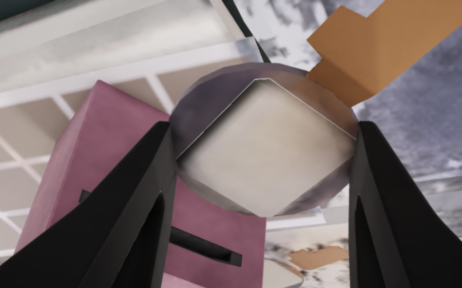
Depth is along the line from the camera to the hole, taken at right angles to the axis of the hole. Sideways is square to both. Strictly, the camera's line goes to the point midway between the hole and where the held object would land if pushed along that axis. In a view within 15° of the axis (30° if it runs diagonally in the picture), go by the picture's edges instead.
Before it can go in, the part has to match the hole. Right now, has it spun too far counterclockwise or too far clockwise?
clockwise

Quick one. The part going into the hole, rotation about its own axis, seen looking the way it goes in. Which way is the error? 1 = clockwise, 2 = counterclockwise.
1

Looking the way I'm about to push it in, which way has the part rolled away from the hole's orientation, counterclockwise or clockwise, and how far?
Clockwise, 5.4°.

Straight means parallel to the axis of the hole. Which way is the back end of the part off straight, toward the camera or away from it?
Away from the camera, by 4.2°.

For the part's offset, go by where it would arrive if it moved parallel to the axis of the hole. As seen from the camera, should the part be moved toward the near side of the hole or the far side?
far

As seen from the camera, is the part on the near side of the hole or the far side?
near

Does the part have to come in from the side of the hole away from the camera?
No

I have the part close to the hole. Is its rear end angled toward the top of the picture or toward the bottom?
Top

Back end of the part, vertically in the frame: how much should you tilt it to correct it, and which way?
2.9°, down

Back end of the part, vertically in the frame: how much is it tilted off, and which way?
2.9°, up
